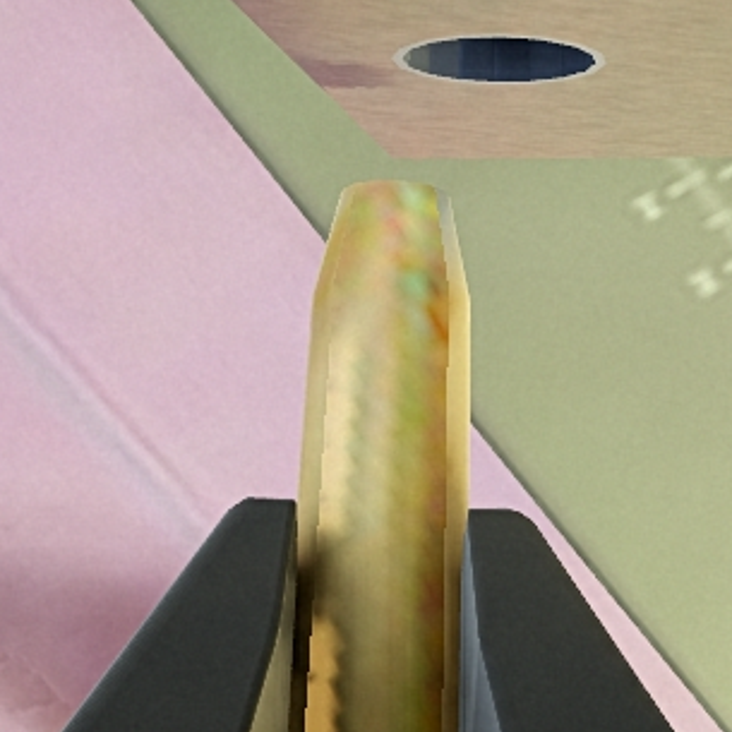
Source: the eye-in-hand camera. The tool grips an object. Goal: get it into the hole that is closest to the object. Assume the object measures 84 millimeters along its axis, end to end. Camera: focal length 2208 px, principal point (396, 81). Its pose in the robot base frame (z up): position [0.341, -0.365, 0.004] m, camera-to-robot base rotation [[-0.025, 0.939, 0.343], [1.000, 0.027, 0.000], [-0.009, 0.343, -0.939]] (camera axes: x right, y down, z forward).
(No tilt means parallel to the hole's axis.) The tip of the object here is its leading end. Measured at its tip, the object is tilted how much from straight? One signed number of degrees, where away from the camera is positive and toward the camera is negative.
+6°
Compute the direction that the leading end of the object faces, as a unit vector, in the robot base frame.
[-0.78, 0.01, -0.62]
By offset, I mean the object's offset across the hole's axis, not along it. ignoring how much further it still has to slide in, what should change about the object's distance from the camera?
make it closer
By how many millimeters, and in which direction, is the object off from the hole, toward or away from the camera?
4.7 mm away from the camera
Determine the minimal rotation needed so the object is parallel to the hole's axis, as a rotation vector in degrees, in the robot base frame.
[0, 6, 1]
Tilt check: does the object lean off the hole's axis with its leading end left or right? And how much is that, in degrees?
Right, 1°
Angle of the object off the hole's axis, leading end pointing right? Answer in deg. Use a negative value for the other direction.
1
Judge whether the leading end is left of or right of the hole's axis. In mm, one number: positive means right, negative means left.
-5.5
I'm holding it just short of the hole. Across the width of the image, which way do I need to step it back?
To the right.
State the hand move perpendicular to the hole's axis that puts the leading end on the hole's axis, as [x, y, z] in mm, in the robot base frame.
[-2.6, 5.4, 4.1]
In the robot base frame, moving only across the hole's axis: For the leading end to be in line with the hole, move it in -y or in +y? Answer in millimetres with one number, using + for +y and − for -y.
5.4
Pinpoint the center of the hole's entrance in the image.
(499, 60)
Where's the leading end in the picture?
(395, 181)
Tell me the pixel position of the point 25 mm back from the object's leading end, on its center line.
(376, 647)
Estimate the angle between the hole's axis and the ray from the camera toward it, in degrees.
77°
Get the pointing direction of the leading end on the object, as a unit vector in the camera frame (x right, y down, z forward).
[0.04, -0.95, 0.32]
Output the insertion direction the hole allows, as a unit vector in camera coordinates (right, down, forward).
[0.03, -0.98, 0.21]
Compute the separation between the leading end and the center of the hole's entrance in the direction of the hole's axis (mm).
5.9 mm
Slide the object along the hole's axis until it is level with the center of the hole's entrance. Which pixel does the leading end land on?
(398, 77)
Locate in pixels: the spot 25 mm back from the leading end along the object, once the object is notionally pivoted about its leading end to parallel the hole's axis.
(383, 648)
